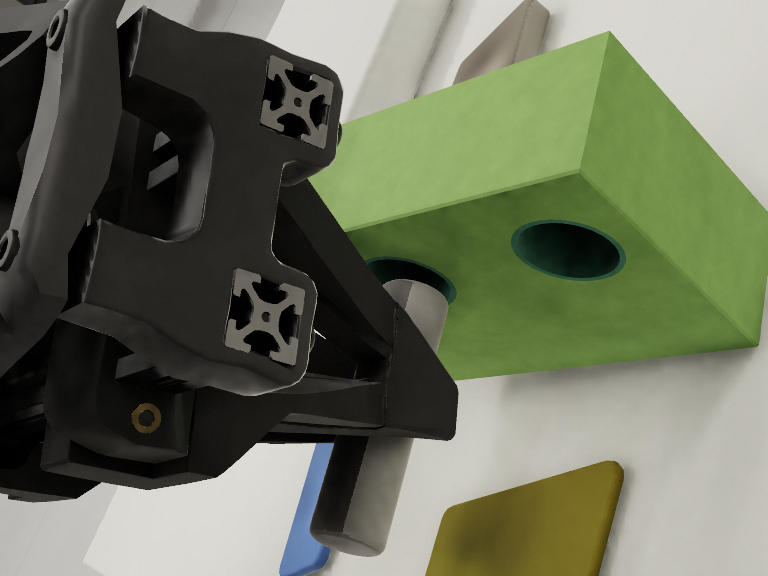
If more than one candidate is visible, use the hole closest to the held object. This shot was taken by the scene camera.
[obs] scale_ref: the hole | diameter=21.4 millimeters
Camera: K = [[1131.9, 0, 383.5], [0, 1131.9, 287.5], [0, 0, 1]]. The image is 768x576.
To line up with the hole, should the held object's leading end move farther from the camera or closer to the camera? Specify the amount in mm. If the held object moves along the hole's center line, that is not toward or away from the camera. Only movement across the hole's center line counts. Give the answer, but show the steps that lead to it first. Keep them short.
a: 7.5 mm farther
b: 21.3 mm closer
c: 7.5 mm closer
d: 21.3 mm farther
Leading end at (415, 293), hole at (406, 283)
Gap along the axis ≈ 5.6 mm
Pushed straight in, it lands at (421, 272)
Its miss has a component of 14.7 px closer to the camera
Scale that way ≈ 1.97 px/mm
Offset = 14.7 / 1.97 = 7.5 mm
Answer: a
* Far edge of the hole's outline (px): (401, 302)
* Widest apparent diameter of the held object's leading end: 70 px
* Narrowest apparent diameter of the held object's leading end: 31 px
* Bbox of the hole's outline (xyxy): [362, 259, 451, 305]
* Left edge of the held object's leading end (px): (381, 284)
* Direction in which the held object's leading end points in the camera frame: [0.25, -0.86, 0.44]
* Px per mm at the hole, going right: 4.3
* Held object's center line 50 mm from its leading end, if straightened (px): (356, 504)
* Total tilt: 0°
